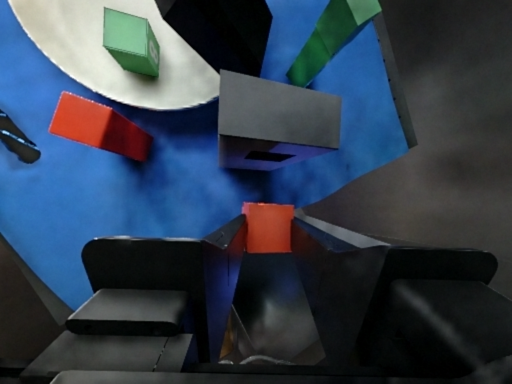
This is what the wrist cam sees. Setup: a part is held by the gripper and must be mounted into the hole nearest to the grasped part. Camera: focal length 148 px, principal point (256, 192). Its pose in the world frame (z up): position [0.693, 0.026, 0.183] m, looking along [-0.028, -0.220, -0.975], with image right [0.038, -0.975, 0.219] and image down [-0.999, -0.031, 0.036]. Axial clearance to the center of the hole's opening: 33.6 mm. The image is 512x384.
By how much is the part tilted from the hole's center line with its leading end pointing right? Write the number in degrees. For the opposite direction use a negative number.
1

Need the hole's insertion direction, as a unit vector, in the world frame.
[1.00, 0.00, 0.00]

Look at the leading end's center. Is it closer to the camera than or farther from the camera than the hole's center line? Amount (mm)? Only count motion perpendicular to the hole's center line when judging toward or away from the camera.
Unclear from this view: somewhere between 10 mm closer and 5 mm farther. A closer look or another angle would help.

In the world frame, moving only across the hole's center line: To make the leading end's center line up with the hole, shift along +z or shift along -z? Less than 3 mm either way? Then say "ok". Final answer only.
ok

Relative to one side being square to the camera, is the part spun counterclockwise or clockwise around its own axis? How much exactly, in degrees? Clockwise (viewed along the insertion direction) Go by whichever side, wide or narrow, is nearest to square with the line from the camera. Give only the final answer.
Clockwise, 17°

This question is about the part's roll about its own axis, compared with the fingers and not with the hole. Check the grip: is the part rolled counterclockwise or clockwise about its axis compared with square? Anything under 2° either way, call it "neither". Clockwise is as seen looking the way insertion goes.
Clockwise

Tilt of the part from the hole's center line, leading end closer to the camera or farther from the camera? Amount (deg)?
Farther, 5°

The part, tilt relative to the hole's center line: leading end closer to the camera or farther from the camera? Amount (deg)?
Farther, 5°

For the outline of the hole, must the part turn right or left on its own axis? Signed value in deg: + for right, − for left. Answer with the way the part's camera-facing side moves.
1

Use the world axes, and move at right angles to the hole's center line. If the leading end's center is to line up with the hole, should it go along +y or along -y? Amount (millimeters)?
0 mm

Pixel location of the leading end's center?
(266, 203)

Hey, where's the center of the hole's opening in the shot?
(267, 157)

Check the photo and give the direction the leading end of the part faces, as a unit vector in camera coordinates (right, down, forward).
[0.06, -1.00, 0.06]

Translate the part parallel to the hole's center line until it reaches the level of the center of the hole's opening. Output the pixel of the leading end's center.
(268, 157)
